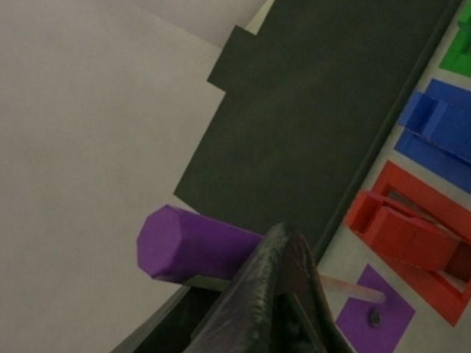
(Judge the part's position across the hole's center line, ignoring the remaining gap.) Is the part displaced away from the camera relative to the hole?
No
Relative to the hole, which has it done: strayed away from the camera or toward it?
toward
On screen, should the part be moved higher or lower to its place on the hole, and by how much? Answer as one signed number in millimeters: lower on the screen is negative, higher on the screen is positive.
-8.7 mm
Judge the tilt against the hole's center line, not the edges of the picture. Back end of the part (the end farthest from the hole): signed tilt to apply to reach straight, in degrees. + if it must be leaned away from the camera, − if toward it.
16°
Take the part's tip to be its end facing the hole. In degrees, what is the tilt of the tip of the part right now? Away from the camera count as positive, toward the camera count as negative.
+16°
